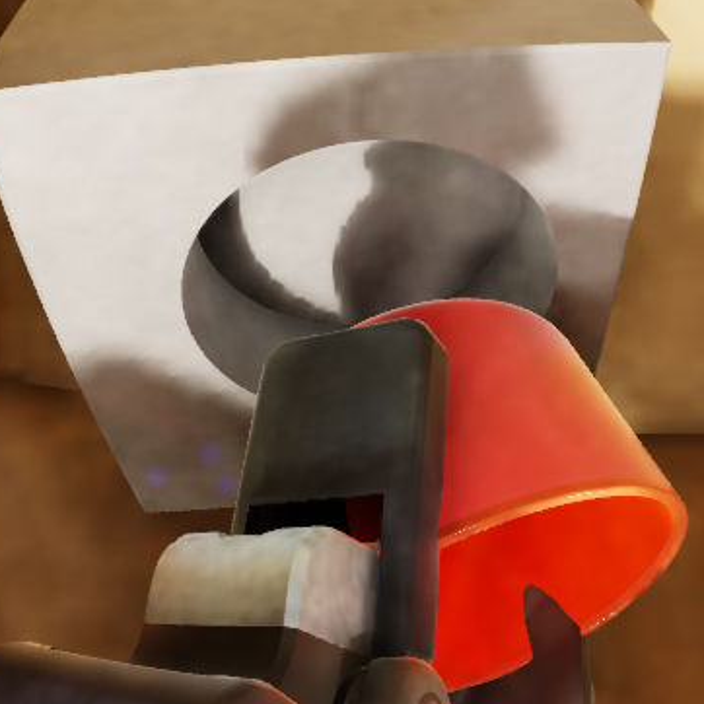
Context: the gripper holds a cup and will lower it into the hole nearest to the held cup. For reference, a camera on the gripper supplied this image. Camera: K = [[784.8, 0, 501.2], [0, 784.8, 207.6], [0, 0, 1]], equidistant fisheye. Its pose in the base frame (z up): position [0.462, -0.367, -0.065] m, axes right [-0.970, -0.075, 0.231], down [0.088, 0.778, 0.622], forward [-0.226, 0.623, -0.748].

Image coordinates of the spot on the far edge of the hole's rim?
[395, 411]
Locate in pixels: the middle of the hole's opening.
[373, 300]
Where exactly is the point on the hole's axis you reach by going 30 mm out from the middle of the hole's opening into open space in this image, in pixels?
[404, 476]
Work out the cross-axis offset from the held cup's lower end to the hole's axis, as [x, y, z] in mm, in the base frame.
[4.2, -15.5, 0.0]
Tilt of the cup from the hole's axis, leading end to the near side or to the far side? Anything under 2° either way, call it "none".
none
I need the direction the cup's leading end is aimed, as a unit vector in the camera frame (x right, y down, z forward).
[-0.39, -0.57, 0.72]
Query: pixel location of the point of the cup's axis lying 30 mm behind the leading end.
[488, 580]
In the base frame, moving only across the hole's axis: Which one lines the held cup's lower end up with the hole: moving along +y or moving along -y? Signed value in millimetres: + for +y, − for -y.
-15.5
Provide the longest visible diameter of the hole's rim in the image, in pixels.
379 px
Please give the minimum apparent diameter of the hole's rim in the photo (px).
271 px
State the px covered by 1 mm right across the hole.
6.9
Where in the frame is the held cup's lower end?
[413, 413]
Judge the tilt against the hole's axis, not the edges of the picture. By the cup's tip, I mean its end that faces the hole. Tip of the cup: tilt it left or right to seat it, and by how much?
Right by 9°
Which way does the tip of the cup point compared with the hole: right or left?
Left
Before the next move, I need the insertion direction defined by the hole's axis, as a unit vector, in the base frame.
[0.00, 0.00, -1.00]
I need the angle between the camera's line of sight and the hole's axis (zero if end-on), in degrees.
46°
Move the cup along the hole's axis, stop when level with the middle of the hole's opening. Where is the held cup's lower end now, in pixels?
[403, 365]
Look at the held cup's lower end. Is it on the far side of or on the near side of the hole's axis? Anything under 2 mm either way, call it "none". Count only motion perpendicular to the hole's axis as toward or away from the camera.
far side
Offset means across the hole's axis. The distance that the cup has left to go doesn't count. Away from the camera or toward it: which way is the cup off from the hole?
away
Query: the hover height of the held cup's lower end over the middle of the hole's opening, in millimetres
9.6 mm
